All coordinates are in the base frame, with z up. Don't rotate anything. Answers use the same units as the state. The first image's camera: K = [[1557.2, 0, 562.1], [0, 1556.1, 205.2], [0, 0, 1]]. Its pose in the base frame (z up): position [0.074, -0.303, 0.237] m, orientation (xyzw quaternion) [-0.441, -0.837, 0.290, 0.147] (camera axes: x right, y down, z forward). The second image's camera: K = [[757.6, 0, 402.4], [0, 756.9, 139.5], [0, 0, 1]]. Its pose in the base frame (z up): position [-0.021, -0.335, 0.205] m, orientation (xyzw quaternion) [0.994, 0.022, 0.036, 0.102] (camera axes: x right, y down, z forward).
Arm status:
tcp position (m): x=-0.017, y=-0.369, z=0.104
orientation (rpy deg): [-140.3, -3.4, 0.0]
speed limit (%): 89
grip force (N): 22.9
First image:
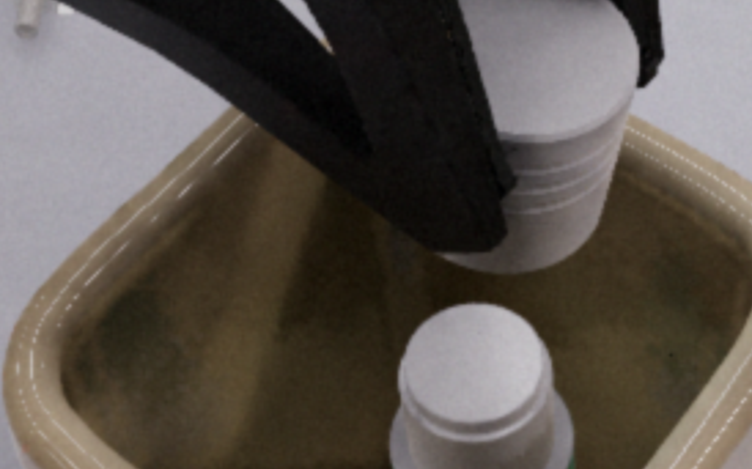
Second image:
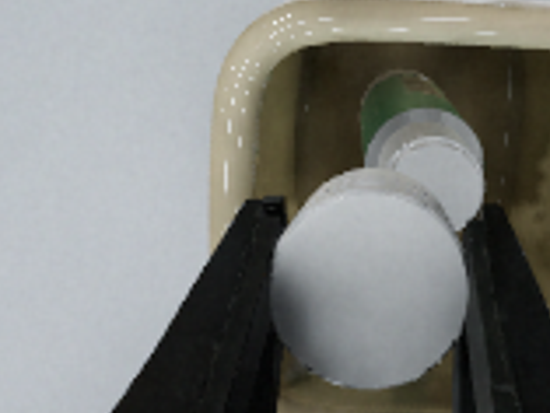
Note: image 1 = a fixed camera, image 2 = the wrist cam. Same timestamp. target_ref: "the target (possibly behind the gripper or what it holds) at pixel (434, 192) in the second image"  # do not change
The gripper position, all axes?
x=-0.017, y=-0.369, z=0.104
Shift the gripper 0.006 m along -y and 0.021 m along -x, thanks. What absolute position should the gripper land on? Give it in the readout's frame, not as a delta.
x=-0.038, y=-0.375, z=0.104
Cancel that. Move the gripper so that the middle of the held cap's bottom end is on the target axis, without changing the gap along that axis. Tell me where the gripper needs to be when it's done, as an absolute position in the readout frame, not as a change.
x=-0.005, y=-0.365, z=0.104
